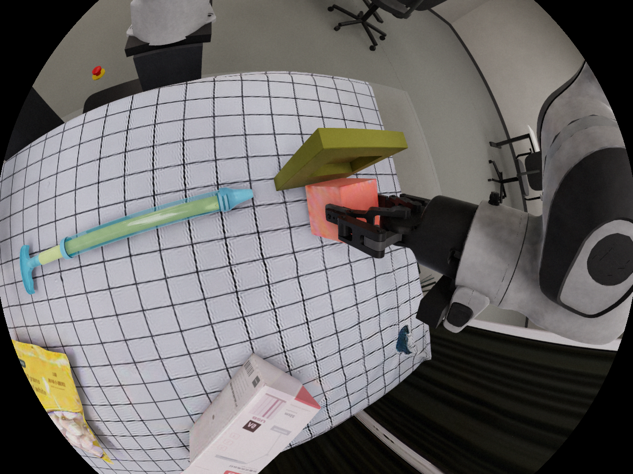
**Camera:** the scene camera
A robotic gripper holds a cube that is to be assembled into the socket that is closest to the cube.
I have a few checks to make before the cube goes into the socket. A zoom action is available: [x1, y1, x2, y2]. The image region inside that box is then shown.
[270, 130, 420, 280]
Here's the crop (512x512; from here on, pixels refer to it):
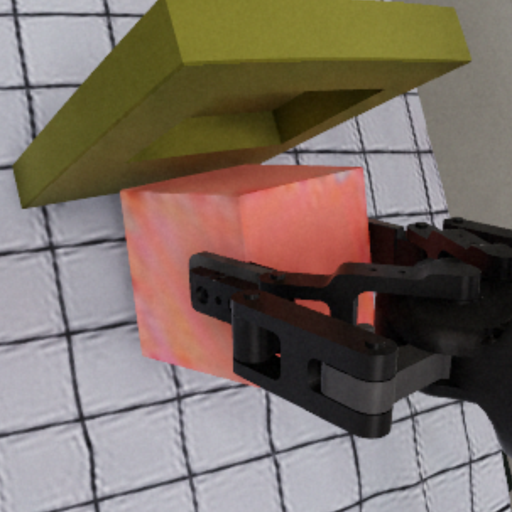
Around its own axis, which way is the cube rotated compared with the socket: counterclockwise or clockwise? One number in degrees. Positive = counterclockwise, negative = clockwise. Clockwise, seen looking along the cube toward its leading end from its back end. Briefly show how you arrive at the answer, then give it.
Across its leading end, its midline runs from x=172, y=191 to x=303, y=164
Matched to the socket, that would run from x=164, y=191 to x=312, y=164
So it's rolled about 9° clockwise
So: -9
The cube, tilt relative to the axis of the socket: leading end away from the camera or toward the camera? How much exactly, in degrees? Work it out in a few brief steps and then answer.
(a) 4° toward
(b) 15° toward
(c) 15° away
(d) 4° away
If it were straight, the cube would be seen about 81° from end-on
It's seen about 96° from end-on
Its back end leans 96 - 81 = 15° away from the camera, so its leading end points toward the camera
So: b
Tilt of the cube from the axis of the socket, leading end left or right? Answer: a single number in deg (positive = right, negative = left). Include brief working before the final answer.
Leading end at x=243, y=176
30 mm back along its center line: x=250, y=249
If it were straight, that would be at x=261, y=249
The difference has a component of 10.6 px left
At about 2.5 px/mm, that's 10.6 / 2.5 = 4.2 mm
Its back end leans asin(4.2 / 30) = 8° that way, so its leading end points right
So: 8
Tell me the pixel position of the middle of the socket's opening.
x=253, y=124
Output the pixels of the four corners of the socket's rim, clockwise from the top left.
x=124, y=163, x=214, y=96, x=390, y=88, x=280, y=144
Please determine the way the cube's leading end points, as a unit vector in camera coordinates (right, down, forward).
[-0.13, -0.93, -0.34]
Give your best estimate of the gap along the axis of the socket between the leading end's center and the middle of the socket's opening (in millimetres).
13.3 mm
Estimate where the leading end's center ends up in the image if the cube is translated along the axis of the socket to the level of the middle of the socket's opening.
x=234, y=144
